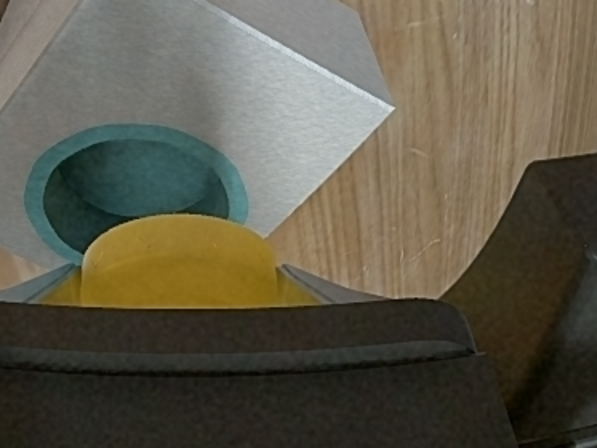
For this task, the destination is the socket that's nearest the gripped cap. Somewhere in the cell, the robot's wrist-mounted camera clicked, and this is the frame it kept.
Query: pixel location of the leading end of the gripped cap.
(179, 271)
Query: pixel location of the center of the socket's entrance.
(135, 209)
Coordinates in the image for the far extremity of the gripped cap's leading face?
(176, 319)
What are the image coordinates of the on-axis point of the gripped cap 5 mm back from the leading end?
(179, 290)
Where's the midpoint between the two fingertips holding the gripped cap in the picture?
(173, 282)
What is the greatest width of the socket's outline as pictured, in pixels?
187
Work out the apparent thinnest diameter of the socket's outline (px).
129
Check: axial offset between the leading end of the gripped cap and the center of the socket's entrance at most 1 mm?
no
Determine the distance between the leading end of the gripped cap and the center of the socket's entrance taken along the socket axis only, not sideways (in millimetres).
18.7
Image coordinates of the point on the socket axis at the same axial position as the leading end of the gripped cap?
(131, 269)
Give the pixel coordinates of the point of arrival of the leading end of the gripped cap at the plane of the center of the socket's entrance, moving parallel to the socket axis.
(180, 211)
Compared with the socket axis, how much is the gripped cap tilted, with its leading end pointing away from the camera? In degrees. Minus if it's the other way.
-7
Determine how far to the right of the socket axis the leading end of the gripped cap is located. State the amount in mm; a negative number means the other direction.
10.0
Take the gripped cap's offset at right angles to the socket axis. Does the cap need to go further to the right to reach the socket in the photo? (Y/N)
N
